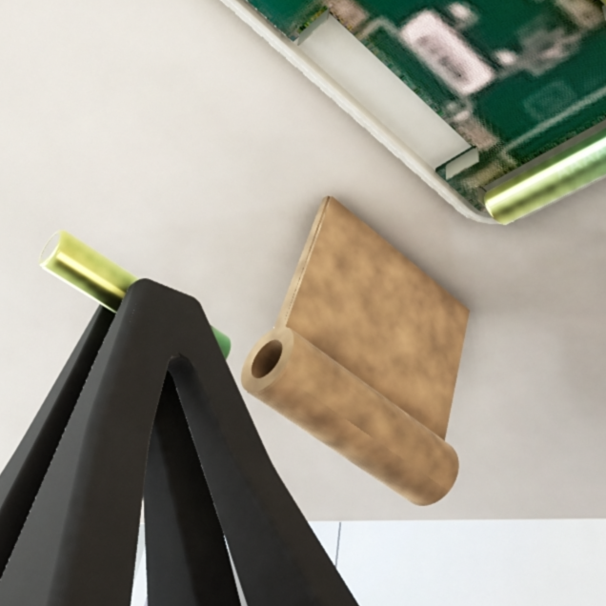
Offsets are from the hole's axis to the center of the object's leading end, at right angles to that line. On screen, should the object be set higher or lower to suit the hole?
higher
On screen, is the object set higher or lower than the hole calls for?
lower
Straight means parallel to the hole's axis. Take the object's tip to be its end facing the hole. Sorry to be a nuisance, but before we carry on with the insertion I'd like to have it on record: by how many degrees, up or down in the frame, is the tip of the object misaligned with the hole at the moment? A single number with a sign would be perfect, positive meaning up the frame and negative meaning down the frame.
+1.7°
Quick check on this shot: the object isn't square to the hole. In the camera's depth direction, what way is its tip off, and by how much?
Away from the camera, 5.9°
